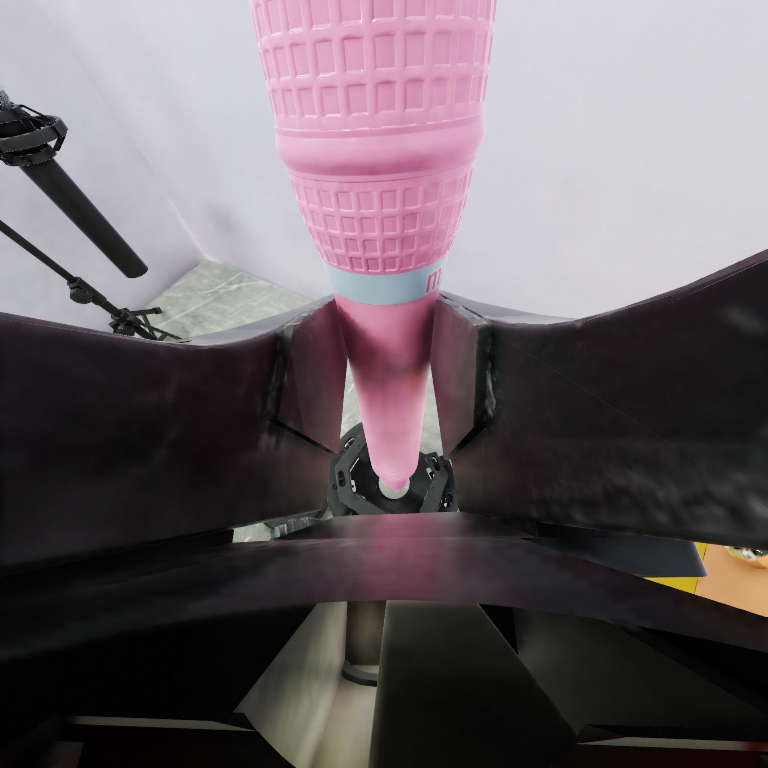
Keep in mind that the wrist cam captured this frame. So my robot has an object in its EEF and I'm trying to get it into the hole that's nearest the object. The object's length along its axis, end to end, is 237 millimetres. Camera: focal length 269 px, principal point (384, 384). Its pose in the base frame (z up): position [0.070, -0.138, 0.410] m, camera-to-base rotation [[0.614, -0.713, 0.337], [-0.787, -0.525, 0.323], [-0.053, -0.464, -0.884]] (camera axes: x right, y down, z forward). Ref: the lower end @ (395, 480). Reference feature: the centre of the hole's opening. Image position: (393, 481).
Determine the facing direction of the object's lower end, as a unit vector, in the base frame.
[-0.19, -0.14, -0.97]
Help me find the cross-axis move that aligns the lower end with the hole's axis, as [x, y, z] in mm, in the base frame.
[0.9, 3.2, 0.0]
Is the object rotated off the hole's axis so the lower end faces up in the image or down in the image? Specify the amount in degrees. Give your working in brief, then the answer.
Lower end at (395, 480)
50 mm back along its center line: (394, 449)
If it were straight, that would be at (394, 468)
The difference has a component of 19.2 px up in the image
At about 1.61 px/mm, that's 19.2 / 1.61 = 11.9 mm
Its top leans asin(11.9 / 50) = 14° that way, so its lower end points down in the image
Answer: 14° down
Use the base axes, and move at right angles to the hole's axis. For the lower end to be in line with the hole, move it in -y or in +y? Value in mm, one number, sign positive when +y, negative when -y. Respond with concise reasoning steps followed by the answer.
Move right ≈ -2.0 mm, along [0.61, -0.79, 0.00]
Move down in the image ≈ -2.6 mm, along [-0.79, -0.61, 0.00]
y: -2.0 × -0.79 + -2.6 × -0.61 = 3.2 mm
Answer: +3.2
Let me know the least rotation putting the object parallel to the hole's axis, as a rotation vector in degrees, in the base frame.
[8, -11, 0]
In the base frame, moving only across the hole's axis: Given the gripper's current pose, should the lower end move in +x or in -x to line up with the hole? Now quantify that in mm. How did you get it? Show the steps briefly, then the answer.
Move right ≈ -2.0 mm, along [0.61, -0.79, 0.00]
Move down in the image ≈ -2.6 mm, along [-0.79, -0.61, 0.00]
x: -2.0 × 0.61 + -2.6 × -0.79 = 0.8 mm
Answer: 0.8 mm +x
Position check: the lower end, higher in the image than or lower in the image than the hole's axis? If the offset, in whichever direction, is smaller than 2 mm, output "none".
lower
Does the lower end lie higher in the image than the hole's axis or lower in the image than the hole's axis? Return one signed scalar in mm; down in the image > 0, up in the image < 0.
+2.6
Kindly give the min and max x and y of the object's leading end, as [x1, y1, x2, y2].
[384, 470, 406, 490]
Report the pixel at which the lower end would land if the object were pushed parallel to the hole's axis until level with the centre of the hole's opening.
(395, 485)
